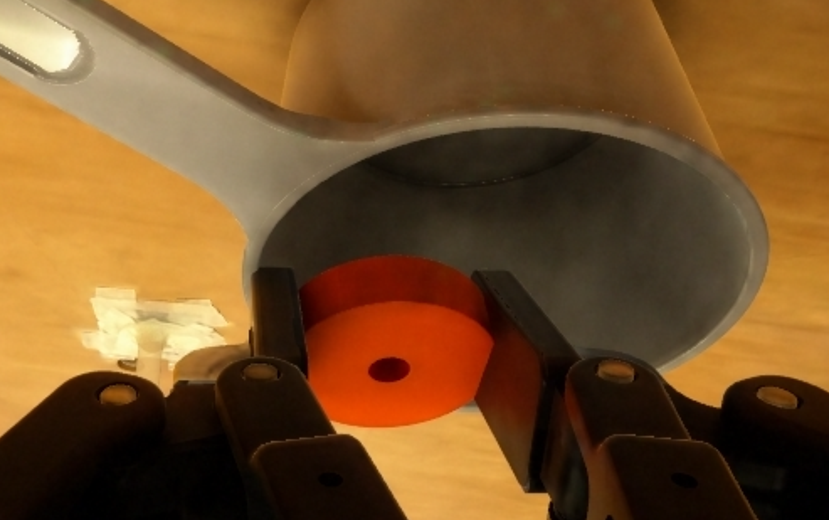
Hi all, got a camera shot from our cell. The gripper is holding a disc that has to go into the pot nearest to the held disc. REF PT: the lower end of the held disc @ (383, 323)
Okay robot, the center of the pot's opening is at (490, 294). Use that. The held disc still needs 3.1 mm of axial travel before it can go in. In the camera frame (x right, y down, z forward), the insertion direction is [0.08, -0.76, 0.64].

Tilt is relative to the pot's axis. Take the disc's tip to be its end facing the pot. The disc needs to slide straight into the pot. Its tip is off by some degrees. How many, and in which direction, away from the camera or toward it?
4 degrees, away from the camera.

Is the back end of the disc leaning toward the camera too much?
Yes

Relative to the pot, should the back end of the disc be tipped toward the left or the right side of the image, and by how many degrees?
Toward the left side, 6 degrees

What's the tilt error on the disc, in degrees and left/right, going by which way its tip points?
6° left

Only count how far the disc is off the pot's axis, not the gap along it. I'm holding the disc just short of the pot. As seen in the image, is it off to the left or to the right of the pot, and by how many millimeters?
To the left, 18.8 mm

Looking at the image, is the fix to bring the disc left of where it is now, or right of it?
The fix is to bring it right.

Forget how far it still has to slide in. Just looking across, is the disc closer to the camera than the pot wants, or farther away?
farther away
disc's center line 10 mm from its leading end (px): (389, 370)
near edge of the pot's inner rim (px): (492, 127)
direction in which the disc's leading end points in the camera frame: [0.00, -0.70, 0.72]
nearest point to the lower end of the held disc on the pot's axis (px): (492, 308)
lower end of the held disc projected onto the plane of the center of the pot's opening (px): (382, 309)
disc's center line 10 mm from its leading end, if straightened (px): (384, 373)
